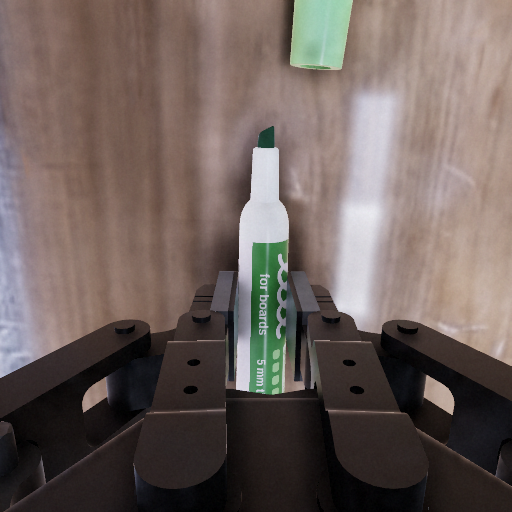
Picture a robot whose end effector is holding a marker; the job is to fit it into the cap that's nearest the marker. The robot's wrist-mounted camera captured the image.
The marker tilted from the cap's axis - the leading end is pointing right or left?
Left

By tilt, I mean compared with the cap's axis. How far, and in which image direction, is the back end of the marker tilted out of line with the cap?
4° to the right

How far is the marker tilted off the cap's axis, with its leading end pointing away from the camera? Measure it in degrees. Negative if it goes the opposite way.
1

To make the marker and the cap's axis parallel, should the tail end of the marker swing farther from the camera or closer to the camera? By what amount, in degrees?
Farther, 1°

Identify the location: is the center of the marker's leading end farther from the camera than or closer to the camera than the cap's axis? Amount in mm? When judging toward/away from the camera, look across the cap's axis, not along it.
Unclear from this view: somewhere between 16.0 mm closer and 3.0 mm closer. A closer look or another angle would help.
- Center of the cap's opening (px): (315, 67)
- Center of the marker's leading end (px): (269, 125)
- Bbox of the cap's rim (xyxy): [299, 65, 331, 68]
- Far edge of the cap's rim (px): (314, 68)
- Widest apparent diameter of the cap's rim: 32 px
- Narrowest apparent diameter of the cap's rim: 3 px
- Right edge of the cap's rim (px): (331, 68)
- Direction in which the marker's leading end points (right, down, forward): [0.02, -0.95, -0.30]
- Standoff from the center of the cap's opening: 18.1 mm
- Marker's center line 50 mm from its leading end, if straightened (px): (255, 277)
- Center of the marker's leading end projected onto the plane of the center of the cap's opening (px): (275, 61)
